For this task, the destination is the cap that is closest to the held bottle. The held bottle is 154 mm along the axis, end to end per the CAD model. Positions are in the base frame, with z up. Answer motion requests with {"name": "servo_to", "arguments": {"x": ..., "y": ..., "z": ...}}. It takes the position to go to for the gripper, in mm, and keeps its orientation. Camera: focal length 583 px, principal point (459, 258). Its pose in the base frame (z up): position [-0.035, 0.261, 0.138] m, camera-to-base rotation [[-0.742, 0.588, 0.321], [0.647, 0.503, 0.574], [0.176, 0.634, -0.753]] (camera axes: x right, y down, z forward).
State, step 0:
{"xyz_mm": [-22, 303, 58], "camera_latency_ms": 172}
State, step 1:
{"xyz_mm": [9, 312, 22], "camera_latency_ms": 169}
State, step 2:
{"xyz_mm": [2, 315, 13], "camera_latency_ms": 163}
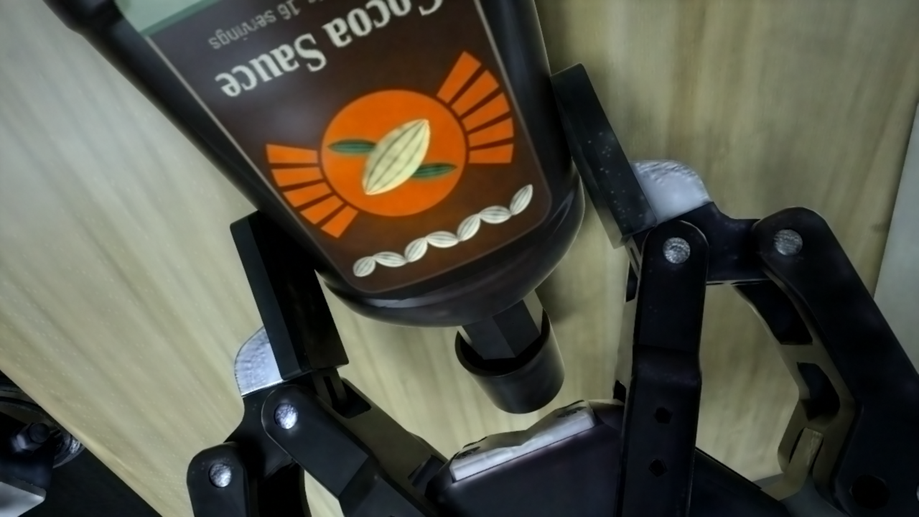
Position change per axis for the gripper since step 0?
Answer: [24, 12, -45]
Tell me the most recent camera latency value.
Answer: 163 ms
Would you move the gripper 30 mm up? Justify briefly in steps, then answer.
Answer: Now at [2, 315, 13]
Move by [0, 0, 30]
x: 2 + 0 = 2
y: 315 + 0 = 315
z: 13 + 30 = 43
Final answer: {"name": "servo_to", "arguments": {"x": 2, "y": 315, "z": 43}}
